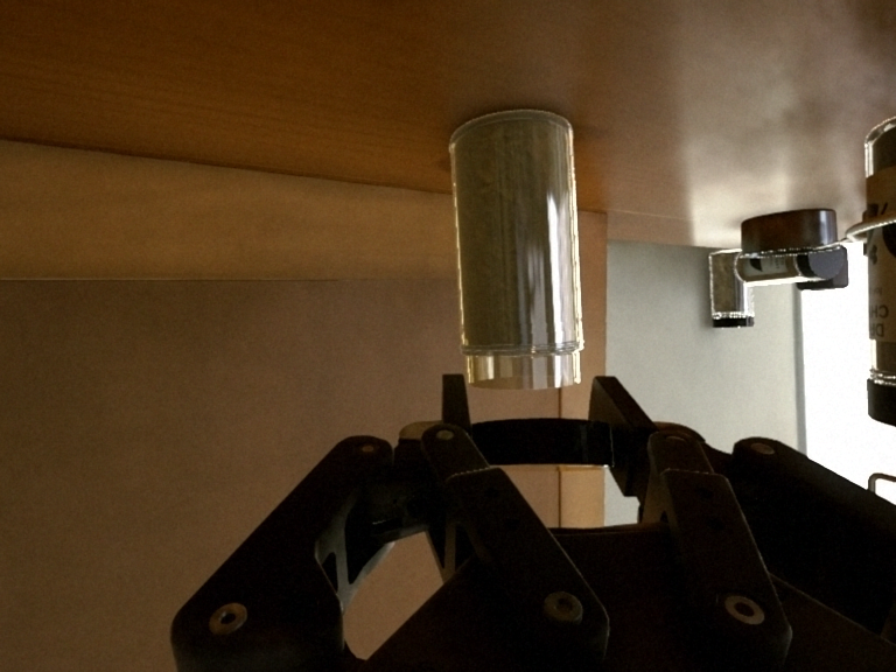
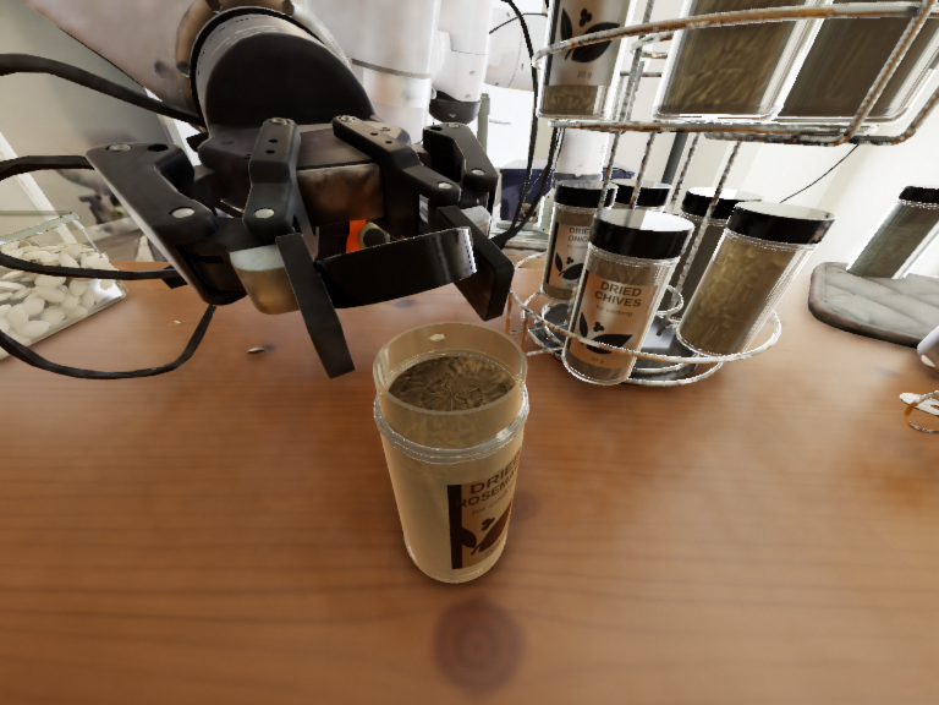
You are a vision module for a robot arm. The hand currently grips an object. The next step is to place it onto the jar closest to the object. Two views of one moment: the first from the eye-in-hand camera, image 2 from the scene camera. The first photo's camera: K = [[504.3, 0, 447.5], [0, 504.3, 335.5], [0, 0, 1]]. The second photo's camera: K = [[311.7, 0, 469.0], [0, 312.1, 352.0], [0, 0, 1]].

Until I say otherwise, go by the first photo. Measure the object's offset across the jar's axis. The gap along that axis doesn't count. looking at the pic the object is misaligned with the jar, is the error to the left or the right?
to the right

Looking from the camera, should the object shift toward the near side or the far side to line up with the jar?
Far side

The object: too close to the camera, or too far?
Too close

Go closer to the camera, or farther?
Farther.

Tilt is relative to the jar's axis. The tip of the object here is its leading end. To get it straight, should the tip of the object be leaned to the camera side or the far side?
Lean it 19° to the camera side.
